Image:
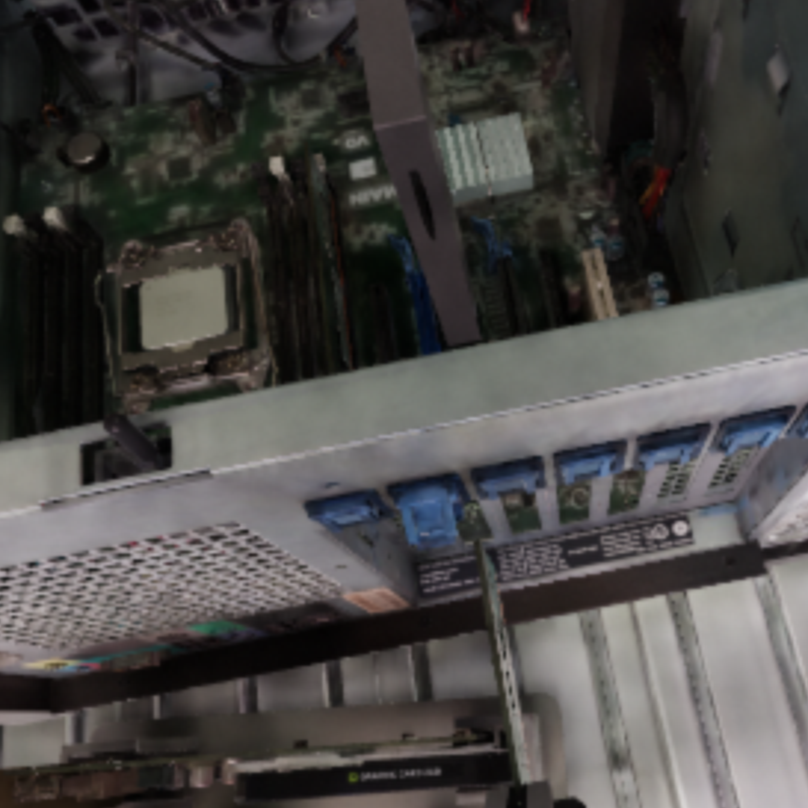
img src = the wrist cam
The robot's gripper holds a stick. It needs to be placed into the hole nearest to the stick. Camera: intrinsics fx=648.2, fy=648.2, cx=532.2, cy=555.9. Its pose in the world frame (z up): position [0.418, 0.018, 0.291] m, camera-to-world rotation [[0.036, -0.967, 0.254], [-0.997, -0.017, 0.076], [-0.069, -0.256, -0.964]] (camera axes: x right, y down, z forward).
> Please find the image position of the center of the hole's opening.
(424,207)
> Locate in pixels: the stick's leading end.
(485,555)
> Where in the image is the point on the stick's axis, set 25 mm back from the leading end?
(501,649)
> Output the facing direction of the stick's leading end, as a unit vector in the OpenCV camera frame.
[-0.18, -0.95, 0.24]
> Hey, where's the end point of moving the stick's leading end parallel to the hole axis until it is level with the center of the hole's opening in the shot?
(417,159)
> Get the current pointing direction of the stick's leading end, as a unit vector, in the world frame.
[0.98, 0.21, 0.02]
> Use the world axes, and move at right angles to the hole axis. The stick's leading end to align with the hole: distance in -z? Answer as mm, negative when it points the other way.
19
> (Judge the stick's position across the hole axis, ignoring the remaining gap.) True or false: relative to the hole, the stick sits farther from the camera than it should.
False
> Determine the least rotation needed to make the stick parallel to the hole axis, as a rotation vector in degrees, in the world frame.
[0, 1, 0]
